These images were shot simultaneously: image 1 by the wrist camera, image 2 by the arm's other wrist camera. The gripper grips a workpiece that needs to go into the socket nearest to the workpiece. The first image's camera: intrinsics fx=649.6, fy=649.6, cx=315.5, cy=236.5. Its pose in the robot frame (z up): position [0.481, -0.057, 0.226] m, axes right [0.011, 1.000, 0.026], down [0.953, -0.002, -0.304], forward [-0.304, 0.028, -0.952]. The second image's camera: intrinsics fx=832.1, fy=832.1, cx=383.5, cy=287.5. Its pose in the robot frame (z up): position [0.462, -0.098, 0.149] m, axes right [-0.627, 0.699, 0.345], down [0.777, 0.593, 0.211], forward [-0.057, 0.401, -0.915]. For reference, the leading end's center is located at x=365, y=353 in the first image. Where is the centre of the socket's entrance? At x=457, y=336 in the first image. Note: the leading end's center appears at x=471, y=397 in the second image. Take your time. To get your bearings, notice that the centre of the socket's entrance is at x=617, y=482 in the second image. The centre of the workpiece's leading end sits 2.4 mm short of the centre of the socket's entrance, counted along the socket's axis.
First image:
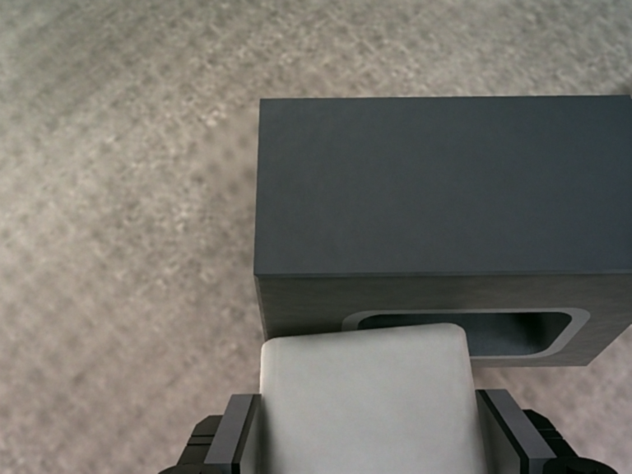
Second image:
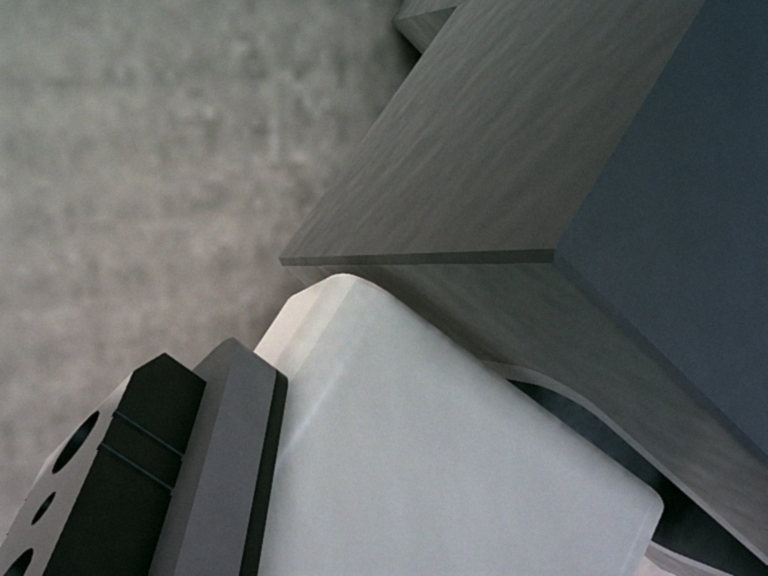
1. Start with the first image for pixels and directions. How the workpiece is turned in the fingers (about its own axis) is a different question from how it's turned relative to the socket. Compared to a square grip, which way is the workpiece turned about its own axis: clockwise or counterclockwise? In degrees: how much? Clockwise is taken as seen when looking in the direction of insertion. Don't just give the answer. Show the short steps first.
Across its leading end, its midline runs from x=269, y=361 to x=464, y=345
Square in the fingers, that would run from x=267, y=356 to x=463, y=351
So it's rolled about 8° counterclockwise
=> counterclockwise, 8 degrees

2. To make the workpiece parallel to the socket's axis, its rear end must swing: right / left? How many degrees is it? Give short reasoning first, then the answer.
Leading end at x=365, y=353
20 mm back along its center line: x=369, y=431
If it were straight, that would be at x=369, y=433
The difference has a component of 0.7 px right
At about 4.21 px/mm, that's 0.7 / 4.21 = 0.2 mm
Its rear end leans asin(0.2 / 20) = 1° that way, so its leading end points left
=> left, 1 degree

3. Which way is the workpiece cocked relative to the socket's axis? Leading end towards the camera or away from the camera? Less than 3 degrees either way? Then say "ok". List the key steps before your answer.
If it were straight, the workpiece would be seen about 70° from end-on
It's seen about 65° from end-on
Its rear end leans 70 - 65 = 5° towards the camera, so its leading end points away from the camera
=> away

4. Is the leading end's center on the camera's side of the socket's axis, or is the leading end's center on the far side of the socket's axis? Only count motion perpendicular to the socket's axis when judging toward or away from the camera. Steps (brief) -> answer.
The first image: leading end at x=365, y=353, socket at x=457, y=336
The second image: leading end at x=471, y=397, socket at x=617, y=482
Let g be the gap along the axis, d the offset away from the first image's camera, and s the offset to the right in the first image
s ≈ -23.6 mm
In the first image it looks 1.9 mm out along the axis: 0.93 g + 0.36 d + 0.03 s = 1.9
In the second image it looks -20.0 mm across the axis (right is positive): -0.56 d + 0.83 s = -20.0
Solving: g = 2.5 mm, d = 0.7 mm
=> far side

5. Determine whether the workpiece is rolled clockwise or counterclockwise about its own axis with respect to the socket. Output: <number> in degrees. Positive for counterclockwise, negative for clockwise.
10

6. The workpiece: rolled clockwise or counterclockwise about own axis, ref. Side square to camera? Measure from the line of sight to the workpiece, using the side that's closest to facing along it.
counterclockwise

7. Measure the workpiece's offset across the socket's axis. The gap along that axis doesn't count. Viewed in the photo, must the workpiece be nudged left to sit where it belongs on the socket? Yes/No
No

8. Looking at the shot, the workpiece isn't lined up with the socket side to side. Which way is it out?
Left
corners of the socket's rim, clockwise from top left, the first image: x=359, y=314, x=579, y=311, x=542, y=355, x=352, y=358
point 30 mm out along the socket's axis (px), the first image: x=474, y=460
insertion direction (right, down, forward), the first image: [-0.02, -0.86, 0.51]
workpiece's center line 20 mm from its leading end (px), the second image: x=392, y=541
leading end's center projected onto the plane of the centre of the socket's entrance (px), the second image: x=480, y=381
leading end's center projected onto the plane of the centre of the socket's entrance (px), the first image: x=364, y=344

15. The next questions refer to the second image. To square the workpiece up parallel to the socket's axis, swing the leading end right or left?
right

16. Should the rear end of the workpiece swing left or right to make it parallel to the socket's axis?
left
